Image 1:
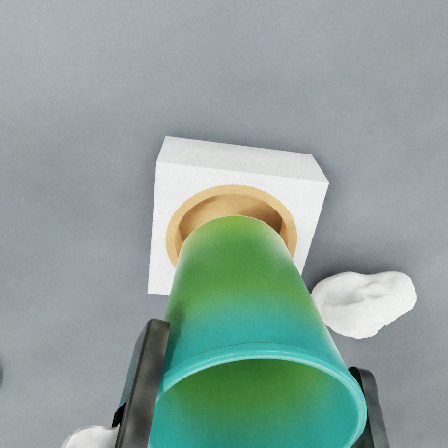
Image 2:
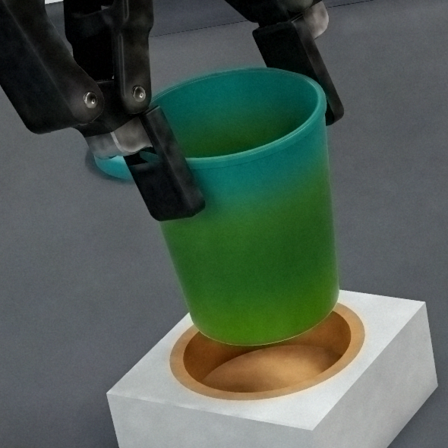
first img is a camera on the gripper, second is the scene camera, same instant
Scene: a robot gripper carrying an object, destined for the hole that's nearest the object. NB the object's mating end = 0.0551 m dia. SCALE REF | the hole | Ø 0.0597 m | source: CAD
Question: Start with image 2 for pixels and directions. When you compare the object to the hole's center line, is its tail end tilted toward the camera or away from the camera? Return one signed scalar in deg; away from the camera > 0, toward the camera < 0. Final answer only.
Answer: -1
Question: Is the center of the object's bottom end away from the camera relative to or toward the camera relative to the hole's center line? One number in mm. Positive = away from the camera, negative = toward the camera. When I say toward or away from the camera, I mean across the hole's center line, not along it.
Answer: -1.0
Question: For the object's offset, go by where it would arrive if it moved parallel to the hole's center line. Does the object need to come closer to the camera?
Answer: No.
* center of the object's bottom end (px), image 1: x=232, y=259
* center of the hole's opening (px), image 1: x=231, y=243
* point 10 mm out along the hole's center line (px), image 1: x=232, y=255
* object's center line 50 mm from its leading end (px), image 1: x=243, y=350
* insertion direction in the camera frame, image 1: [-0.01, -0.43, 0.90]
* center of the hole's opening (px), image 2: x=266, y=345
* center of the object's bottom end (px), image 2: x=265, y=307
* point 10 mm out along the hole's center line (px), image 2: x=262, y=321
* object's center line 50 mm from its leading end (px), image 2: x=240, y=182
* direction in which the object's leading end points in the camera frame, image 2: [0.18, 0.84, 0.51]
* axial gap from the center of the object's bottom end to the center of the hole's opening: 15.9 mm
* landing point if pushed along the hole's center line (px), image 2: x=273, y=345
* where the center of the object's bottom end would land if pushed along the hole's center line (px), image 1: x=231, y=239
